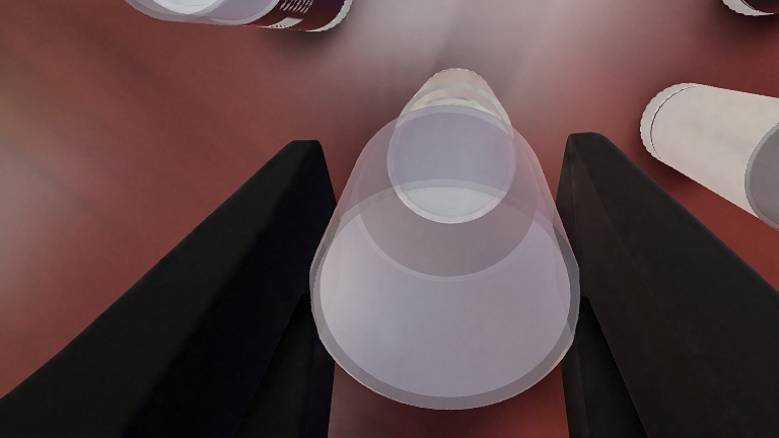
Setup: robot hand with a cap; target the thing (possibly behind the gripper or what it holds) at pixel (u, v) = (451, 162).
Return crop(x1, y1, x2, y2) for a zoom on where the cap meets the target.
crop(290, 70, 600, 380)
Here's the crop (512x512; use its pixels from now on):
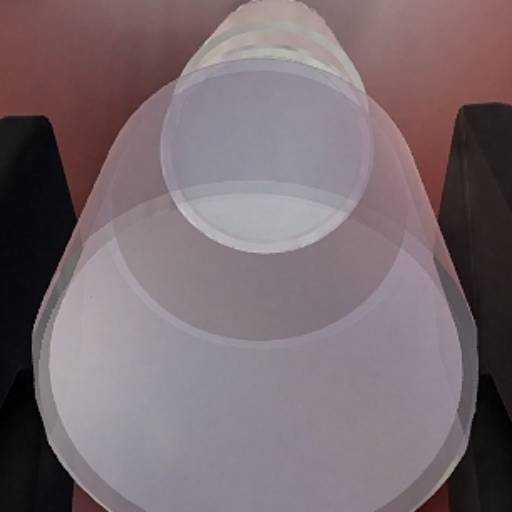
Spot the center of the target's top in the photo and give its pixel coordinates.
[265, 152]
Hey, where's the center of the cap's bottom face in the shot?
[257, 214]
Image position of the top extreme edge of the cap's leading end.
[261, 56]
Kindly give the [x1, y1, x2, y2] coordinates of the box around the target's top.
[160, 44, 374, 253]
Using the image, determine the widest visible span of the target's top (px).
215
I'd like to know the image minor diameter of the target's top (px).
208
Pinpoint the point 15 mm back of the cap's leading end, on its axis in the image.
[253, 309]
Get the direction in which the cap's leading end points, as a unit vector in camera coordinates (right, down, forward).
[0.10, -0.43, 0.89]
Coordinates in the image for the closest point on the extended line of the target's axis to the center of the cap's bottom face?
[260, 218]
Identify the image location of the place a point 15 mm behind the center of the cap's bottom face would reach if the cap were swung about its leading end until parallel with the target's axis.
[251, 276]
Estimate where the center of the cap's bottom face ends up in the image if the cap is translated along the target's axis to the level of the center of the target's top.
[263, 149]
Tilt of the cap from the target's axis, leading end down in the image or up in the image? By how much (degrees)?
9° up
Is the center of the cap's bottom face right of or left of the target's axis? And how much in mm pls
0.3 mm left
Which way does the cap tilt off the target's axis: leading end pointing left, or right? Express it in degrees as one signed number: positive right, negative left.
-1
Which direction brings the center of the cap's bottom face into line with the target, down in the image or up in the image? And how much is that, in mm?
0.3 mm down
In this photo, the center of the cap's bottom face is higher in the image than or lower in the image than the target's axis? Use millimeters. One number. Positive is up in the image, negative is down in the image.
0.3
